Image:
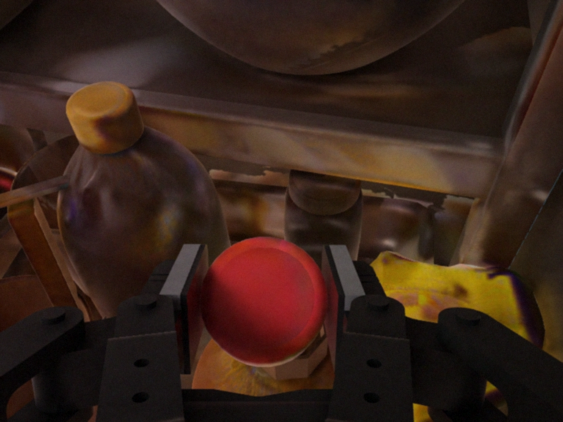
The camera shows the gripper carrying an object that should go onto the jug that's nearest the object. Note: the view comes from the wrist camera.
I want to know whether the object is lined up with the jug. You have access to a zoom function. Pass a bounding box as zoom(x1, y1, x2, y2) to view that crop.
zoom(150, 142, 430, 422)
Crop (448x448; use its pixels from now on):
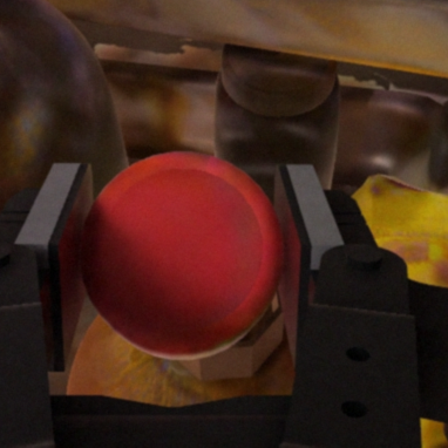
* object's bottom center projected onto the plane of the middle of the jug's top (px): (189, 324)
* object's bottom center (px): (183, 265)
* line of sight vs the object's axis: 8.3°
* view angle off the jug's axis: 28.1°

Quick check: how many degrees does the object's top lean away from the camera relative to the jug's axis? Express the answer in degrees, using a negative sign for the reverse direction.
-21.6

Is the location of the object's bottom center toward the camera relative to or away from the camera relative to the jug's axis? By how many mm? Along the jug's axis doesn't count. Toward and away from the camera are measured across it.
toward, 8 mm

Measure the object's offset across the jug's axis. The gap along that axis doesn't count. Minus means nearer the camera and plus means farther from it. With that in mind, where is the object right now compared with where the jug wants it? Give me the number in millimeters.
-8 mm
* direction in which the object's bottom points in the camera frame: [-0.03, 0.33, 0.94]

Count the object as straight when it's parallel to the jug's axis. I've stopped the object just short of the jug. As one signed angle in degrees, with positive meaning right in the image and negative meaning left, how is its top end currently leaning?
2.0°

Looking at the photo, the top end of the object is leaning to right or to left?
right
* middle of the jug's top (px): (220, 289)
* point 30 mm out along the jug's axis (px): (217, 217)
